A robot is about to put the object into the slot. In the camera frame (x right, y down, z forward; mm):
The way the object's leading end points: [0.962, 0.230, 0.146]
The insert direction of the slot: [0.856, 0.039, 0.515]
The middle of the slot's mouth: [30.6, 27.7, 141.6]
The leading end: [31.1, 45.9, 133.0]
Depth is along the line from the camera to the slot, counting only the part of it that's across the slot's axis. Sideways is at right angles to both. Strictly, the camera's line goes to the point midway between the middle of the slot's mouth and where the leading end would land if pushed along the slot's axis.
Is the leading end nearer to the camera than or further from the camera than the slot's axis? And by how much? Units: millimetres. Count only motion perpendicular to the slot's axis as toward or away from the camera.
1.6 mm nearer

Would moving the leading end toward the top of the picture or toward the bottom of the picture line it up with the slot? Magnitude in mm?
19.8 mm up

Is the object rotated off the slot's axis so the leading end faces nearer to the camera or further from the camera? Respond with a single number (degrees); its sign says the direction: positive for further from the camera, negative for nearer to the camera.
-18

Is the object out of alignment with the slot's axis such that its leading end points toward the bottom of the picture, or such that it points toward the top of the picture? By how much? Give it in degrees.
17° down
